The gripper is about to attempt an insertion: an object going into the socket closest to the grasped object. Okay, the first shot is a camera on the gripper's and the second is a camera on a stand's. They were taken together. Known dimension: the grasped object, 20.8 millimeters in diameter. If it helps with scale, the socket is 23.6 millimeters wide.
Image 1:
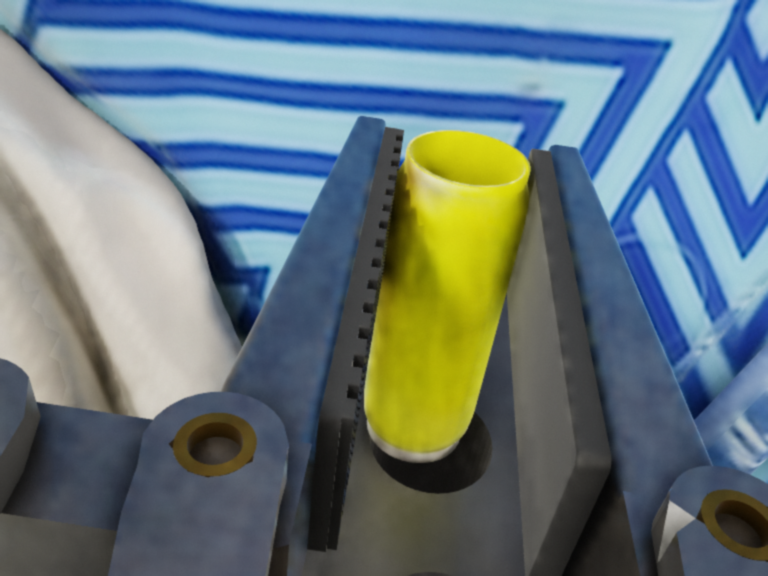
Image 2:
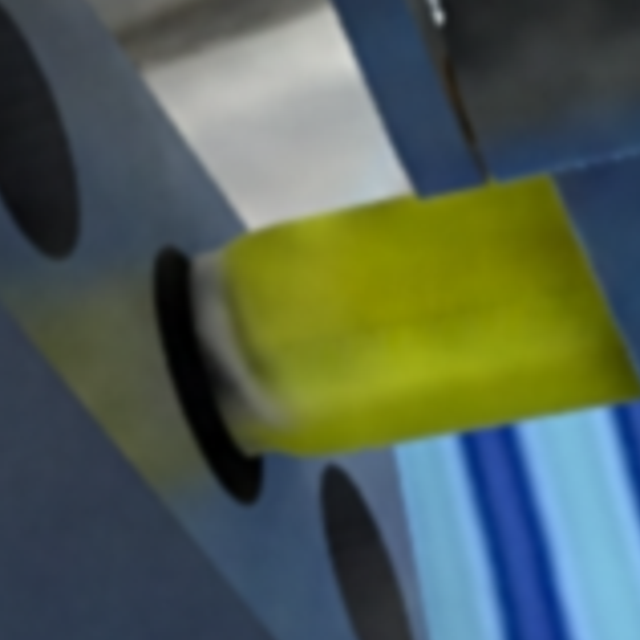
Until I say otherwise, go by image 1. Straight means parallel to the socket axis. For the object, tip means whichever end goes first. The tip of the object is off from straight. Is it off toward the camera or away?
toward
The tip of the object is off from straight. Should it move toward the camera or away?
away
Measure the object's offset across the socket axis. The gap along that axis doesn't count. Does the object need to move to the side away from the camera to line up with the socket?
No
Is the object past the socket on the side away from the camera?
Yes
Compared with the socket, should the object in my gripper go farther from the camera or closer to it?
It should go closer to the camera.
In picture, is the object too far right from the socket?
No
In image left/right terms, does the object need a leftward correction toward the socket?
No
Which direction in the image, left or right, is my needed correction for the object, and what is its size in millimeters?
Right, 4 mm
